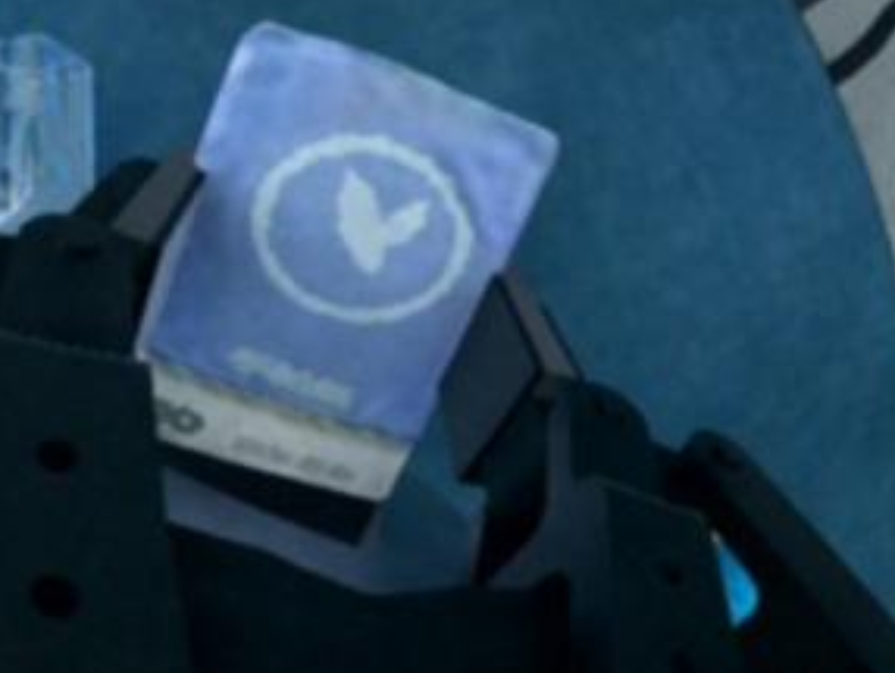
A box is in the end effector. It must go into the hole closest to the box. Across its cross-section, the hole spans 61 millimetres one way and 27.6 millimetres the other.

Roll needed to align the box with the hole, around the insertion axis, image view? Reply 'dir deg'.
cw 13.7
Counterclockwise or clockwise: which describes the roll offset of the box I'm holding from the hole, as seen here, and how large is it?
Counterclockwise, 13.7°.
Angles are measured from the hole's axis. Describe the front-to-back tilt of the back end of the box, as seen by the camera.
Leaning toward the camera
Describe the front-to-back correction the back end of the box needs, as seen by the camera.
Leaning away from the camera
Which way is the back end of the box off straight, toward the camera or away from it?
Toward the camera, by 15.6°.
